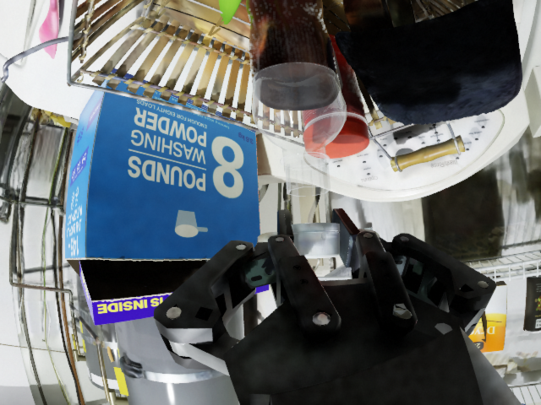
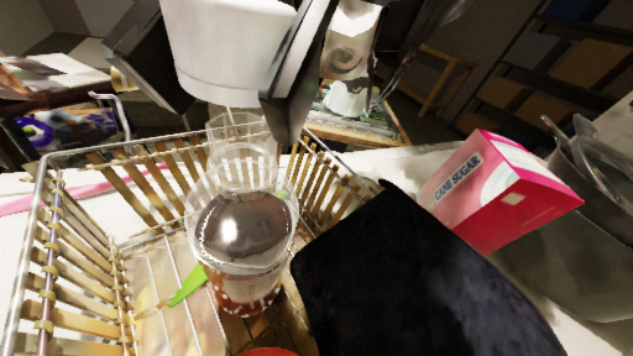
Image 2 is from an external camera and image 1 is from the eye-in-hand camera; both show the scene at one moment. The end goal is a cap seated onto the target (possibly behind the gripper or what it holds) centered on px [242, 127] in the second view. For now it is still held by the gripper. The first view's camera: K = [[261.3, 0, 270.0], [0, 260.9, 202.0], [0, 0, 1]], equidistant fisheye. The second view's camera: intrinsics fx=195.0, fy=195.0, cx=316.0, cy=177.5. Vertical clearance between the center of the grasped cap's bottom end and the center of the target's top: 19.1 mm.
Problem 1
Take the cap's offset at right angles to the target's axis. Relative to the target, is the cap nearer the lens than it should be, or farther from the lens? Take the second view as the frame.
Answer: Nearer

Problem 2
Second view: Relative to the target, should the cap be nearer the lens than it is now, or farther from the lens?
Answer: Farther

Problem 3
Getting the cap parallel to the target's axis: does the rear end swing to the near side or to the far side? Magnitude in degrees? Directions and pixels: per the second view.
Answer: 0°
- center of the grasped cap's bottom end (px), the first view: (314, 224)
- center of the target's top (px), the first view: (308, 191)
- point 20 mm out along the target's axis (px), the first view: (310, 225)
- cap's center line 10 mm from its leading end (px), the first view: (314, 241)
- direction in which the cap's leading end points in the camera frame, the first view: [-0.01, -0.99, 0.17]
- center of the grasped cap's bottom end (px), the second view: (240, 82)
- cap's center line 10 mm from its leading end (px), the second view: (236, 42)
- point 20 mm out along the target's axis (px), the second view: (240, 71)
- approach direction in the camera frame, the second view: [-0.21, 0.71, 0.67]
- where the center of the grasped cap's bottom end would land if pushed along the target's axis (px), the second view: (242, 137)
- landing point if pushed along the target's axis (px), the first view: (312, 193)

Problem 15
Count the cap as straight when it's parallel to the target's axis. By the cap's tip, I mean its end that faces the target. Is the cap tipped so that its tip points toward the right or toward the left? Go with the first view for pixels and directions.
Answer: Its tip points toward the right.

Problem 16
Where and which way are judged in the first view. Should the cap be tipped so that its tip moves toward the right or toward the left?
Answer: Its tip should move toward the left.

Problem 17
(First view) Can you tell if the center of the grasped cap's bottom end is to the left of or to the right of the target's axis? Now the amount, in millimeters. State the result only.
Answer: right, 2.3 mm

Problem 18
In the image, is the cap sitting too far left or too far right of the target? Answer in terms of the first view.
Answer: Right
